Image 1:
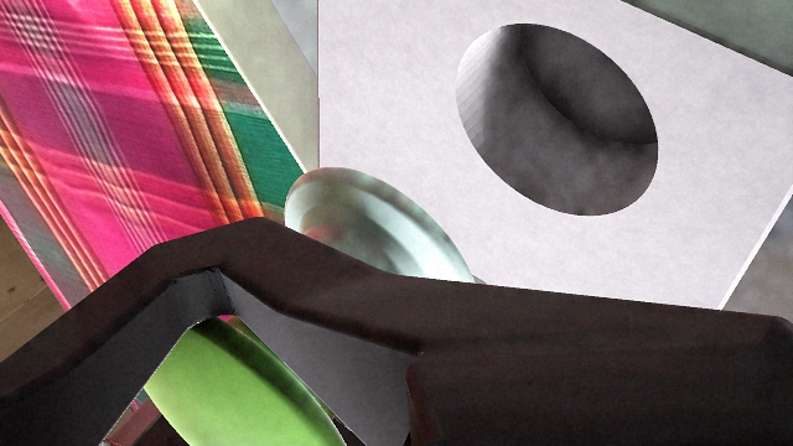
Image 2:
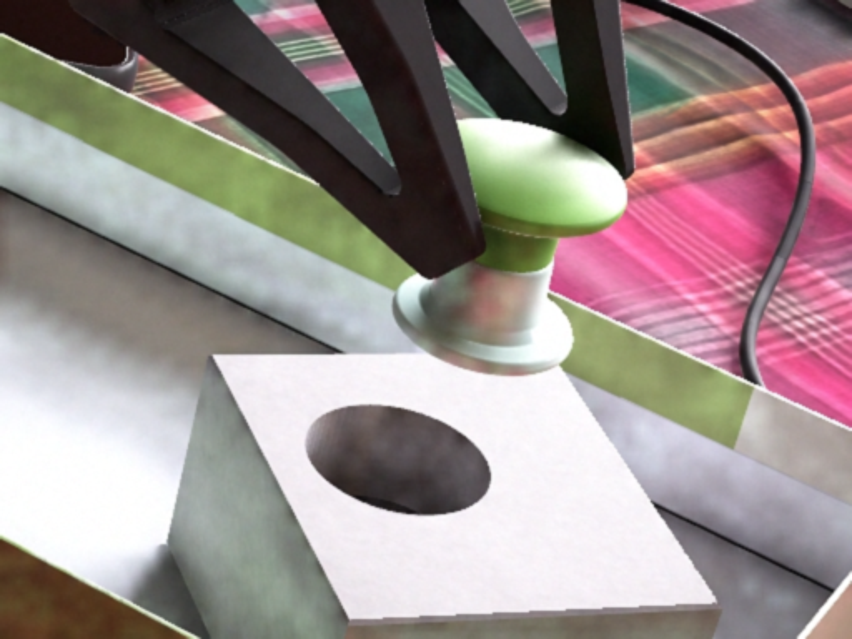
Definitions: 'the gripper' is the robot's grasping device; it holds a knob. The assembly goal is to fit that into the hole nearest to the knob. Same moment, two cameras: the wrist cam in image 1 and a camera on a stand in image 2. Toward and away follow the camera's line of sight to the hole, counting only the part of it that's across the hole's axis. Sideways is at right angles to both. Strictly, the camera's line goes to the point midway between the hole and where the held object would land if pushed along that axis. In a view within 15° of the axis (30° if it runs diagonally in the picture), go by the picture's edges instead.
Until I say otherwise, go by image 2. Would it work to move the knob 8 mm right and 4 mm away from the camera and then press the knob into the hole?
Not yet. That move goes the wrong way. Shift the knob 8 mm left and 4 mm away from the camera. Then push it straight in.
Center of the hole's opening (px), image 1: (550, 125)
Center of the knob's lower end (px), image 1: (382, 258)
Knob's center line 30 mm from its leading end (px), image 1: (231, 421)
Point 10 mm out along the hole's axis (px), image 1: (516, 164)
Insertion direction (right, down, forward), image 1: [0.58, -0.60, 0.55]
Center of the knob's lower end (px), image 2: (480, 327)
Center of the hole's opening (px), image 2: (398, 458)
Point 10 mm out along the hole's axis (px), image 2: (410, 411)
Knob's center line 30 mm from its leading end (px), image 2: (522, 172)
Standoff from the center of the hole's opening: 32 mm
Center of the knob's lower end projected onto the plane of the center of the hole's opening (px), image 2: (438, 481)
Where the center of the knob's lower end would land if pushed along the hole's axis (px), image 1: (504, 129)
